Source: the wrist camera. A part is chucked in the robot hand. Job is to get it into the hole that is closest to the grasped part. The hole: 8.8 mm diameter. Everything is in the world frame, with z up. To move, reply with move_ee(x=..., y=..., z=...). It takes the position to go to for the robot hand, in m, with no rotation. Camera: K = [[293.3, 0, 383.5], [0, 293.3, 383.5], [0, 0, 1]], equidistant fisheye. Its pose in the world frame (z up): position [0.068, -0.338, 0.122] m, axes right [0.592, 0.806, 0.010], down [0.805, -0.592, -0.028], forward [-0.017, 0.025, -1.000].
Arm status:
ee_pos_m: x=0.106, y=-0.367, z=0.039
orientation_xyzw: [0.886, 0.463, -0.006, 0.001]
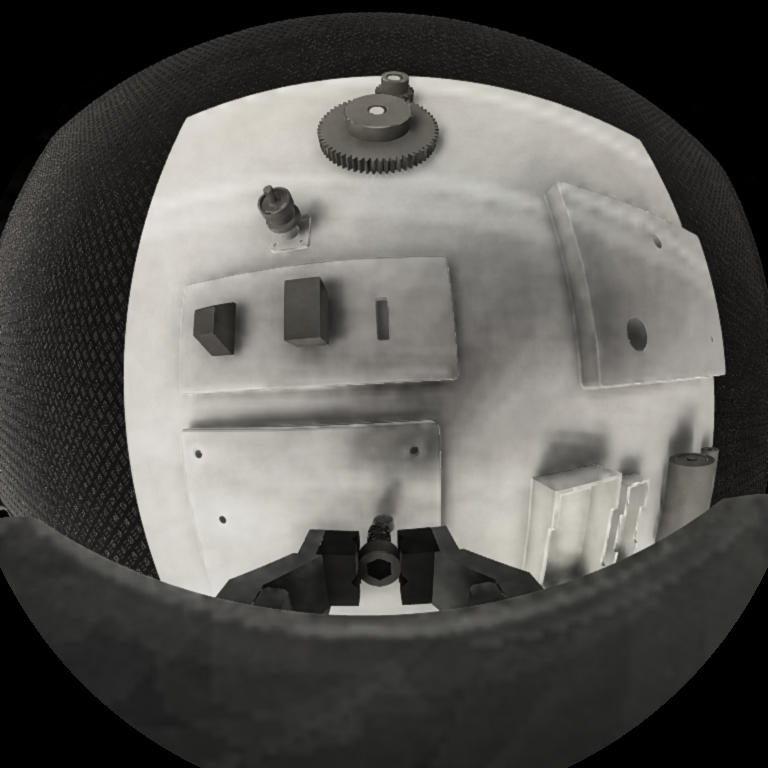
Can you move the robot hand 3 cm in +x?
move_ee(x=0.136, y=-0.367, z=0.039)

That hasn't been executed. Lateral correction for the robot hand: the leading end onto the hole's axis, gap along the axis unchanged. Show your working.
Now at x=0.106, y=-0.367, z=0.039
Move by x=0.001, y=0.001, z=0.000
x: 0.106 + 0.001 = 0.107
y: -0.367 + 0.001 = -0.366
z: 0.039 + 0.000 = 0.039
So: move_ee(x=0.107, y=-0.366, z=0.039)
